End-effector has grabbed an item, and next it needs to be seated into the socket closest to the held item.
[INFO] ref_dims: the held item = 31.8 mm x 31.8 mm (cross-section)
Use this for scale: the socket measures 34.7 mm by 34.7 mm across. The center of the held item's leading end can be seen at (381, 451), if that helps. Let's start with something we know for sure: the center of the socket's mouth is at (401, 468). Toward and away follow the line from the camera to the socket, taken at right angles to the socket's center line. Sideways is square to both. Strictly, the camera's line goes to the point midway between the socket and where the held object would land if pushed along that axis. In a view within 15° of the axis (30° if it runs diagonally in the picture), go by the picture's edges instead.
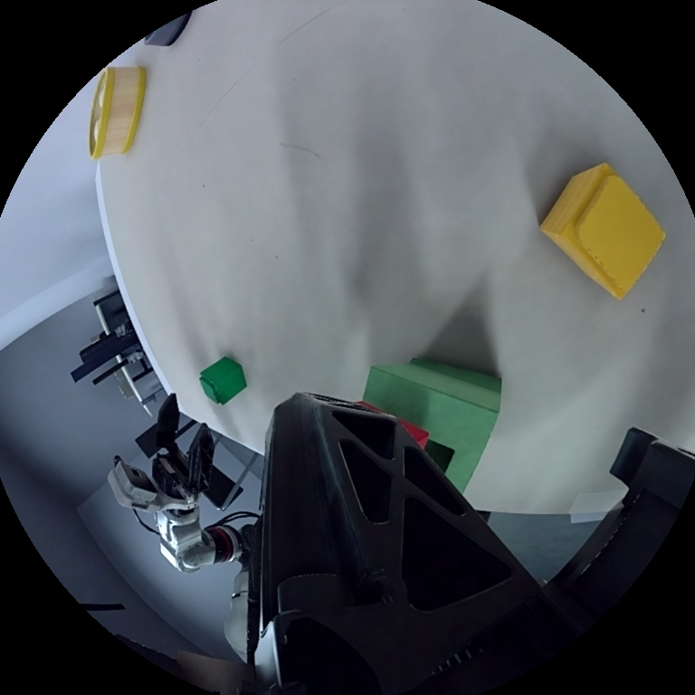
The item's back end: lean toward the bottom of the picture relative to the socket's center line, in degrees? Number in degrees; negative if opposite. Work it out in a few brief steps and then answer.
Leading end at (381, 451)
10 mm back along its center line: (366, 458)
If it were straight, that would be at (368, 459)
The difference has a component of 2.4 px toward the top of the picture
At about 2.68 px/mm, that's 2.4 / 2.68 = 0.9 mm
Its back end leans asin(0.9 / 10) = 5° that way, so its leading end points toward the bottom of the picture
Final answer: -5

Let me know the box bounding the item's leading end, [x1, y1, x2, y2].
[342, 400, 430, 501]

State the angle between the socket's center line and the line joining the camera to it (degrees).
33

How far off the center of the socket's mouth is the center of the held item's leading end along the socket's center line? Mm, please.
6.9 mm

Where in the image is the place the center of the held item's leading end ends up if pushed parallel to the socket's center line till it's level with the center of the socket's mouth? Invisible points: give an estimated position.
(388, 446)
